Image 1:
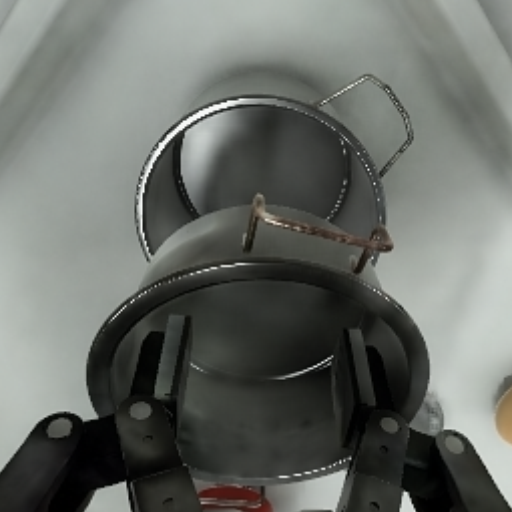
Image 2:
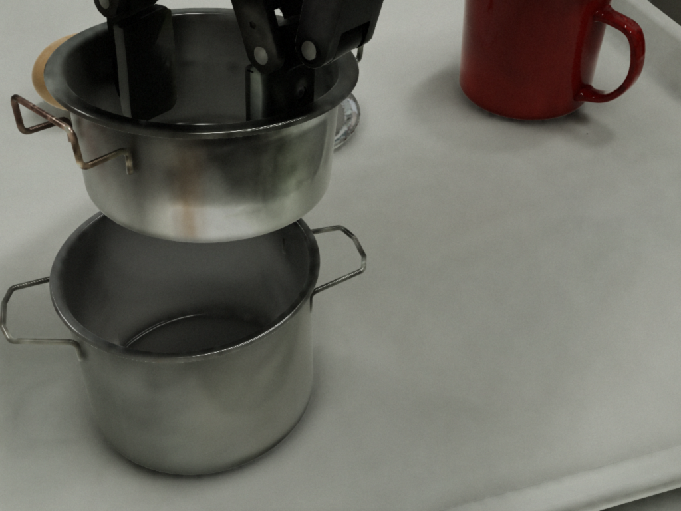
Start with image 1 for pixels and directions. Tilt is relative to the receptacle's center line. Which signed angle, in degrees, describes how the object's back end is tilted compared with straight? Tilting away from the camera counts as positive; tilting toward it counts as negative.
+6°
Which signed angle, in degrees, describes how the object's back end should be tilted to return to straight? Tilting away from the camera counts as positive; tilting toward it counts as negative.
-6°
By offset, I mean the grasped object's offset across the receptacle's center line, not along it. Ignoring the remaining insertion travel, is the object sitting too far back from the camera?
Yes.
